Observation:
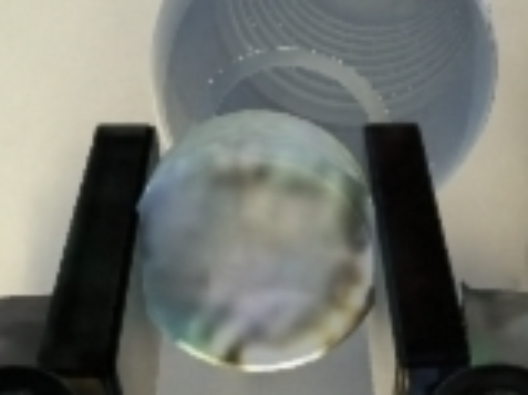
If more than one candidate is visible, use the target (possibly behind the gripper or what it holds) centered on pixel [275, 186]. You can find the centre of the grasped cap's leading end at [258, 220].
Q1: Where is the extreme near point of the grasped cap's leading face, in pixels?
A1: [295, 116]
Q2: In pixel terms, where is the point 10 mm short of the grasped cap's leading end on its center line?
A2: [256, 252]
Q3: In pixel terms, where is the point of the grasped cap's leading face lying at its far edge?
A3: [223, 315]
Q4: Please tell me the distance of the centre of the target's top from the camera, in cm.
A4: 12.2 cm
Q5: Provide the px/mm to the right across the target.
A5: 7.6
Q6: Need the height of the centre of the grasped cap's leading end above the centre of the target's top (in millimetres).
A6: 13
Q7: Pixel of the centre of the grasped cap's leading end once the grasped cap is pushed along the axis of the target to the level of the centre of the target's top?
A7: [277, 171]
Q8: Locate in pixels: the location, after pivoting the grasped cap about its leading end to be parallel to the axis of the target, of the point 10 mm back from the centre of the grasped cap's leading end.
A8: [240, 263]
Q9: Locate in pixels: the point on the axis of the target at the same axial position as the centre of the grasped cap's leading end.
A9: [255, 236]
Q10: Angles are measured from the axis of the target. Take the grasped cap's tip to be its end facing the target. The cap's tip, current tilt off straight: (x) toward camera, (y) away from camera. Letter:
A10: y
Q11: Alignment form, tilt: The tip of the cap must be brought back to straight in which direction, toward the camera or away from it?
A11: The tip must be brought back 11° toward the camera.
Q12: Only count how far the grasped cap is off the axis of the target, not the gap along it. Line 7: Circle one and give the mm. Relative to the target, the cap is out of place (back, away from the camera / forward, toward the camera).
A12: Forward, toward the camera, 2 mm
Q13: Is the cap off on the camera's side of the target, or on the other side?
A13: the camera's side
